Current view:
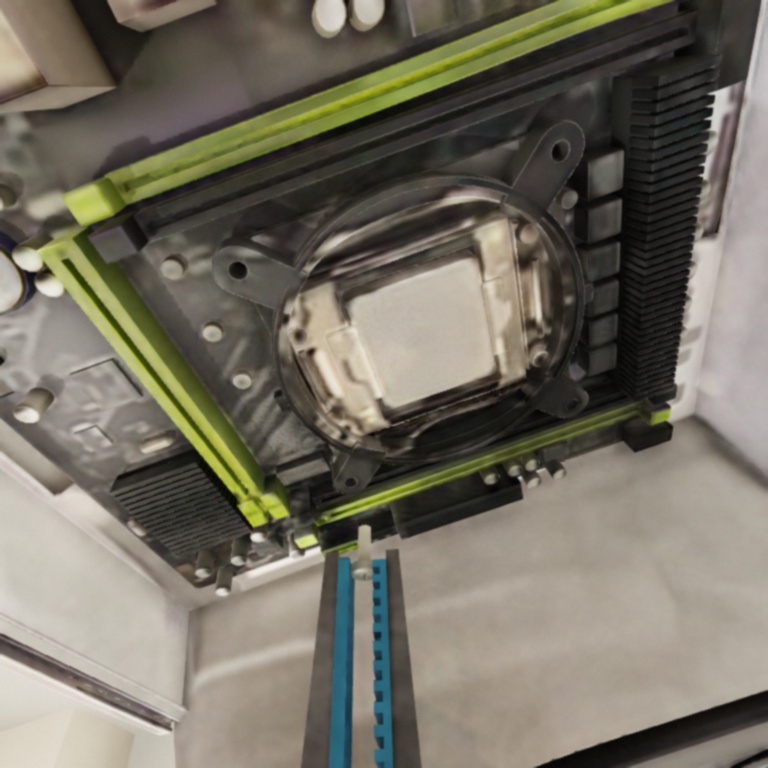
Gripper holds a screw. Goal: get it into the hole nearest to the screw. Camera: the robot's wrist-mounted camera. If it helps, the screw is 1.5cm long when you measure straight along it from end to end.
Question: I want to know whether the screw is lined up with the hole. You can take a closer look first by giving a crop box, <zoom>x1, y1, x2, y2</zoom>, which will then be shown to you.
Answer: <zoom>300, 450, 460, 610</zoom>
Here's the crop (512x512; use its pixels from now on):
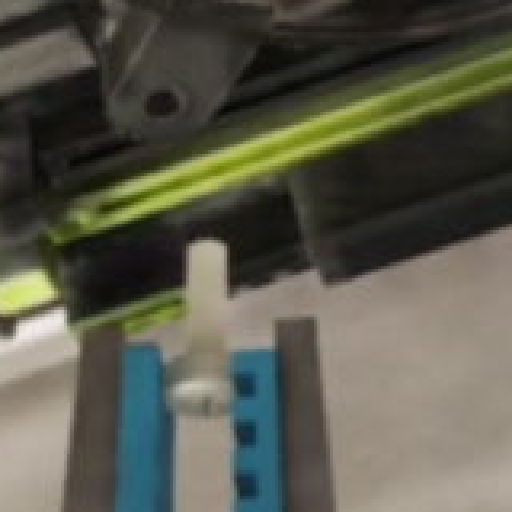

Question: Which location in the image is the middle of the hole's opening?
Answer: (162, 105)

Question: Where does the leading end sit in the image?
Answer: (207, 246)

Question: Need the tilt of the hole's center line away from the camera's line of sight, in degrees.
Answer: 47°

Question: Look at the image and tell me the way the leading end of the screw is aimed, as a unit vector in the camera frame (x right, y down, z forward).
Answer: [-0.03, -0.69, 0.73]

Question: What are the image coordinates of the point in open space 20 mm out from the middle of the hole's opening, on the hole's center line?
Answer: (187, 263)

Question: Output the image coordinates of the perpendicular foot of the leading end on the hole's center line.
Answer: (183, 239)

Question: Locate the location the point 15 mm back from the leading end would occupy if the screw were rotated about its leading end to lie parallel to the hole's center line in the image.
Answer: (231, 387)

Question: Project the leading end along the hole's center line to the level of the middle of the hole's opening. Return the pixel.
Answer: (184, 113)

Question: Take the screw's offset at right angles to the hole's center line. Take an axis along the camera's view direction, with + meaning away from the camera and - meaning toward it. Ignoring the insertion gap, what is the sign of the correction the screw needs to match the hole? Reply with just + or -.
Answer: -

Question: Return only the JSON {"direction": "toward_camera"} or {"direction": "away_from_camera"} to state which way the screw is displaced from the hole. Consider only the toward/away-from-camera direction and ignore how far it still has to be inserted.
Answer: {"direction": "away_from_camera"}

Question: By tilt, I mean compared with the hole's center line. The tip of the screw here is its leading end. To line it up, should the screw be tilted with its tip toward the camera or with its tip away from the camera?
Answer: Tilt it 8° with its tip away from the camera.

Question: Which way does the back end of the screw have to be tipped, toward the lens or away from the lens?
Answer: Toward the lens

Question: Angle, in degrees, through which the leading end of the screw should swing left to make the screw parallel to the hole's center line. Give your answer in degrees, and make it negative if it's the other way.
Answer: 9

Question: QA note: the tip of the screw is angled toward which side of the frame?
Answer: Right
